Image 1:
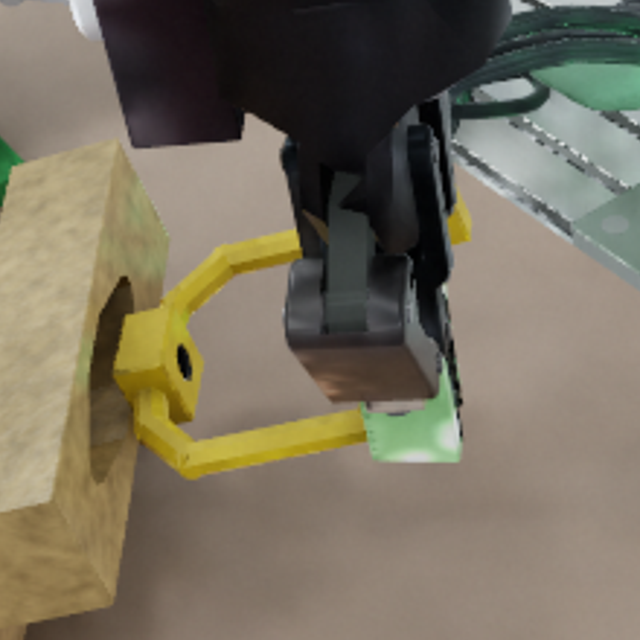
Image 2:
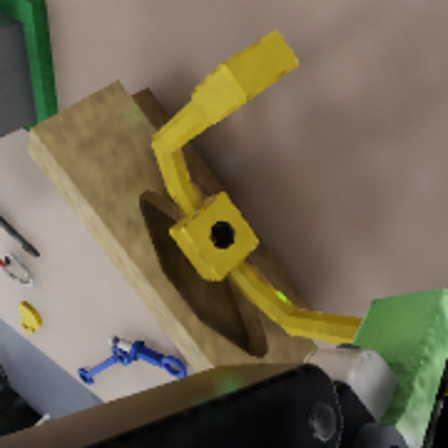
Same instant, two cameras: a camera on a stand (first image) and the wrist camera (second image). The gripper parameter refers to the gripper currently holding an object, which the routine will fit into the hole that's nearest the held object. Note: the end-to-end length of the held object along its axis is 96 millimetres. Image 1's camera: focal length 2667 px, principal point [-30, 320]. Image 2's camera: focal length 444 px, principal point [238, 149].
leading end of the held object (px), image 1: [133, 373]
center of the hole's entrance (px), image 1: [112, 376]
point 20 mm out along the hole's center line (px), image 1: [177, 360]
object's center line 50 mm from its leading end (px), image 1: [295, 337]
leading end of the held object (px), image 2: [206, 237]
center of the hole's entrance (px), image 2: [204, 274]
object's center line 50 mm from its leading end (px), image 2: [266, 227]
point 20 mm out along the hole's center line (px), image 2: [224, 273]
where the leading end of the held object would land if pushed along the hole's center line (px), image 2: [205, 237]
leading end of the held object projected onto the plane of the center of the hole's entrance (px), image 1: [130, 374]
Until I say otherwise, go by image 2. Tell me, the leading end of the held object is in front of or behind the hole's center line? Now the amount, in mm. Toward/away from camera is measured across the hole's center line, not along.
behind, 2.8 mm
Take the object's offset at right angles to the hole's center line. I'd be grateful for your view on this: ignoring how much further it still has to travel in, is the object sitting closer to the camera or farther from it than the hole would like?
farther
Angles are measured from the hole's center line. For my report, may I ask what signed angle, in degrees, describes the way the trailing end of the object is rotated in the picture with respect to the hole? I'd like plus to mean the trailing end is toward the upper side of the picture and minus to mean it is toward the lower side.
-2°
